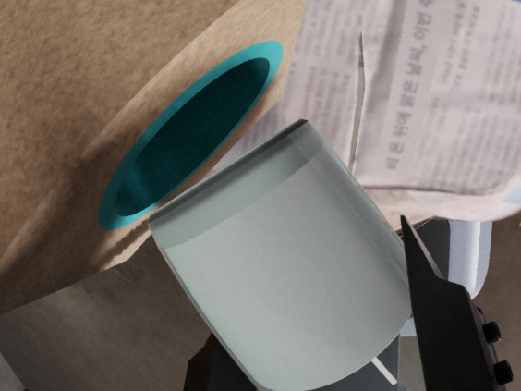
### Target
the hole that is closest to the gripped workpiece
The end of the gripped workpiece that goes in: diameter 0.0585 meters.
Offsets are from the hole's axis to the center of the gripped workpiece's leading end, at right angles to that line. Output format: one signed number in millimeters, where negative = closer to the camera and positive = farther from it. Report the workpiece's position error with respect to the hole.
-6
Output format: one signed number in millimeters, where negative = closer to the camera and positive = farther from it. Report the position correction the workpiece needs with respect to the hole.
6
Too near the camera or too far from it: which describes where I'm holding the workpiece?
Too near the camera.
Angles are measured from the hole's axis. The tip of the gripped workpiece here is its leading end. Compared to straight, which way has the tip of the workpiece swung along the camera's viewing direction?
Toward the camera
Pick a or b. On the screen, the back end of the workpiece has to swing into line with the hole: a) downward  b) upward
b
